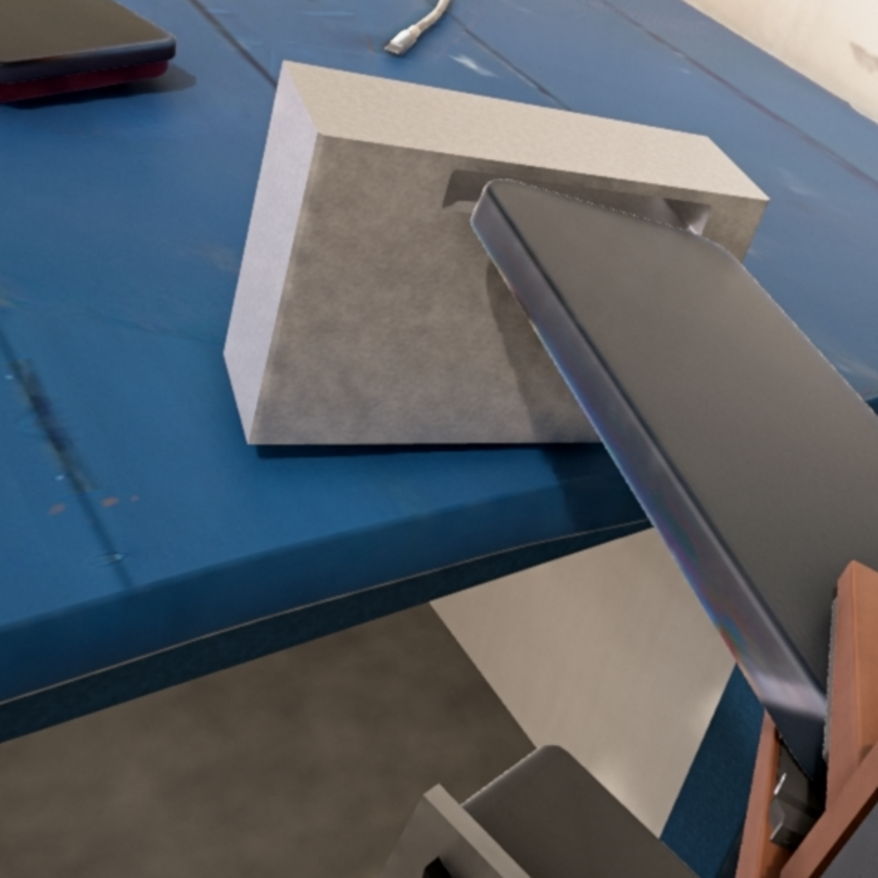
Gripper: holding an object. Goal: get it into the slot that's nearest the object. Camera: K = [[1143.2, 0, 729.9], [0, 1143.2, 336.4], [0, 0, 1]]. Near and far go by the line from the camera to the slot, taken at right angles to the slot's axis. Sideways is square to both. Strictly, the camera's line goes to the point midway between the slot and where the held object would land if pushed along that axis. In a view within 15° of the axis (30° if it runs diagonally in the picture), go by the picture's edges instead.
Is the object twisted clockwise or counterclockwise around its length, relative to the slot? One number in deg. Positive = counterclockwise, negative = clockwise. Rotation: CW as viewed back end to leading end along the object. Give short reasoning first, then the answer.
Across its leading end, its midline runs from (589, 240) to (607, 205)
Matched to the slot, that would run from (592, 241) to (604, 205)
So it's rolled about 8° clockwise
=> -8
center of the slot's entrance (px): (585, 207)
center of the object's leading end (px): (598, 223)
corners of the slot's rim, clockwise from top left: (452, 168), (712, 204), (698, 239), (440, 209)
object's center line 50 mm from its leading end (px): (683, 334)
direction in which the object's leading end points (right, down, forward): [-0.46, -0.56, 0.69]
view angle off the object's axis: 38 degrees
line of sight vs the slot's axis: 37 degrees
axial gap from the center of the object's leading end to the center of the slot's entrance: 9.0 mm
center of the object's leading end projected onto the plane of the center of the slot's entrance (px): (585, 206)
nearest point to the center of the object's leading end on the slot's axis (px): (599, 224)
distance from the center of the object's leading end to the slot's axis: 0.4 mm
